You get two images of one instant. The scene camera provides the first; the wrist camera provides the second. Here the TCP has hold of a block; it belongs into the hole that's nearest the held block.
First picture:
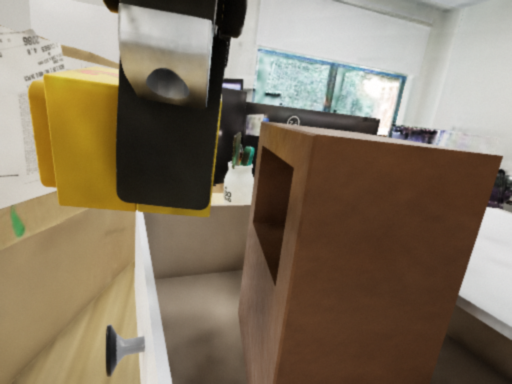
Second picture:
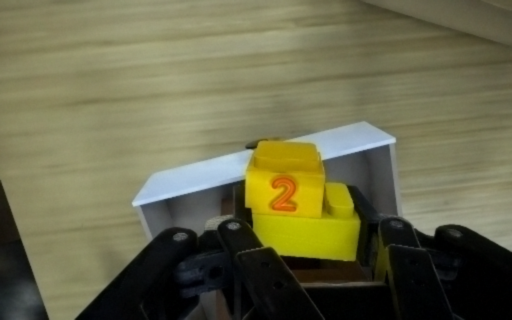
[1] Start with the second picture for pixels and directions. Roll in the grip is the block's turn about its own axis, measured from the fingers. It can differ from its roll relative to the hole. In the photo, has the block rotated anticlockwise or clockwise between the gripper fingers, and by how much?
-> It has rotated 8.8° clockwise between the fingers.

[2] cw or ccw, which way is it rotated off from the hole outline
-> cw

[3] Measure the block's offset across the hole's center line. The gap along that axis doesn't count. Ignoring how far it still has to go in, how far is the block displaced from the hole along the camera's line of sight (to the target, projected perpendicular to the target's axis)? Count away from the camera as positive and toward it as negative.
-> -19 mm

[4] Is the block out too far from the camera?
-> No

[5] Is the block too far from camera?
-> No

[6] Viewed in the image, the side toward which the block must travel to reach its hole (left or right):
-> Left

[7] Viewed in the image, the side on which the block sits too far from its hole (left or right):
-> Right

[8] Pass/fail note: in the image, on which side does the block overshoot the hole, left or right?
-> Right
